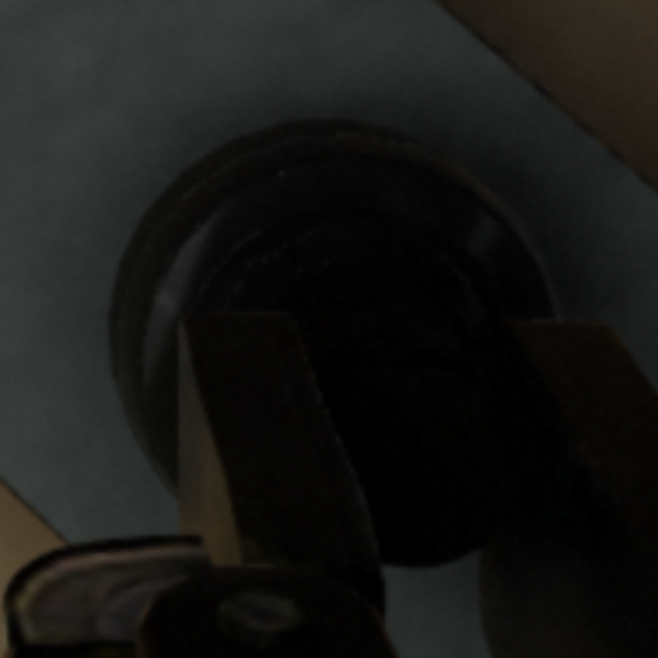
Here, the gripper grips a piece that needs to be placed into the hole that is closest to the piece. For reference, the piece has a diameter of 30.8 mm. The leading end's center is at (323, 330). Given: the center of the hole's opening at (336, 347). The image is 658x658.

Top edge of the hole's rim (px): (333, 124)
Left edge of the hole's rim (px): (113, 345)
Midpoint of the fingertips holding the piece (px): (385, 465)
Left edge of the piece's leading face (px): (107, 336)
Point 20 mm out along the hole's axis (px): (339, 358)
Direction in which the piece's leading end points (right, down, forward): [0.03, -0.13, 0.99]
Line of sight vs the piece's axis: 16°

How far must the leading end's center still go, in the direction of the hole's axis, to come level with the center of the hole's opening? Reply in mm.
Unclear when looking along the axis: probably 0 to 12 mm. A side view would help.
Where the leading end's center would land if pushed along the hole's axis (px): (323, 328)
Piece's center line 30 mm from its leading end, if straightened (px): (325, 346)

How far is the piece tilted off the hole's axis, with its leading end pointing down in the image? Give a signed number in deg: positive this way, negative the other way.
-12

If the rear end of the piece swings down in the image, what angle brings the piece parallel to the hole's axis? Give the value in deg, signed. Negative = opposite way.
-12

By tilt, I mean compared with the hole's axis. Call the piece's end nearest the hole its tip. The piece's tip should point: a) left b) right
b

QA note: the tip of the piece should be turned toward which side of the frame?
Right

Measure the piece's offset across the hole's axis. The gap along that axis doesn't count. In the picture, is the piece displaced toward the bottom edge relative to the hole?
No
